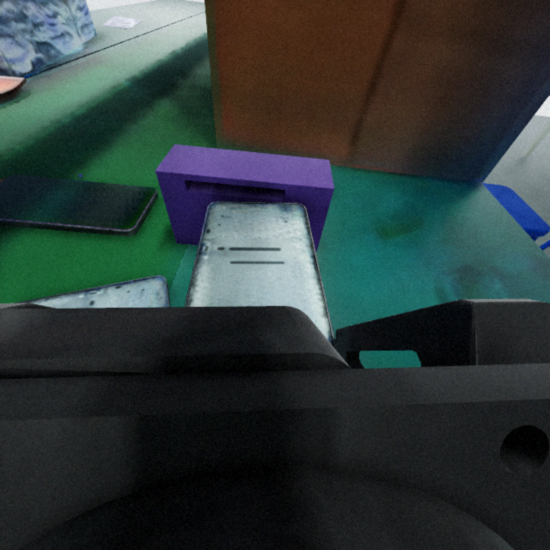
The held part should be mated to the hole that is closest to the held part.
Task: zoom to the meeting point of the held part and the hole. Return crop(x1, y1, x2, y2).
crop(120, 120, 390, 390)
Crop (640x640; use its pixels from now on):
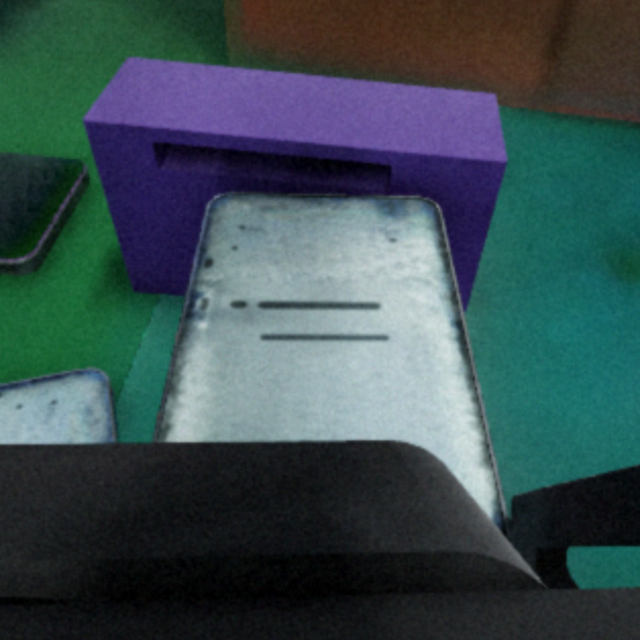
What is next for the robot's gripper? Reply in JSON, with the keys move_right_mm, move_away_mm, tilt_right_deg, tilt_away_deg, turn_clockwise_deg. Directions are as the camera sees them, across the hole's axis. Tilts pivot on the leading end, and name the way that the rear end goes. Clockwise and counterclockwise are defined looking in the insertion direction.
{"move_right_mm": -19.9, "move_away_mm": -3.5, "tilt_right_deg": -5, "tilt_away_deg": 2, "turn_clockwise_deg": 1}
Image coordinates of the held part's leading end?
[325, 203]
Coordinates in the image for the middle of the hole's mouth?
[273, 167]
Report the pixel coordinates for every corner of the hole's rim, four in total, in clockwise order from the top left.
[151, 141], [391, 165], [388, 191], [157, 169]
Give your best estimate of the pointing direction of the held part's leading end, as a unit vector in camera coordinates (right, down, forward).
[-0.04, -0.75, 0.66]
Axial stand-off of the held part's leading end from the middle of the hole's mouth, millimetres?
7.0 mm
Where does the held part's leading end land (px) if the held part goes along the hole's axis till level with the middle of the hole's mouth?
[327, 191]
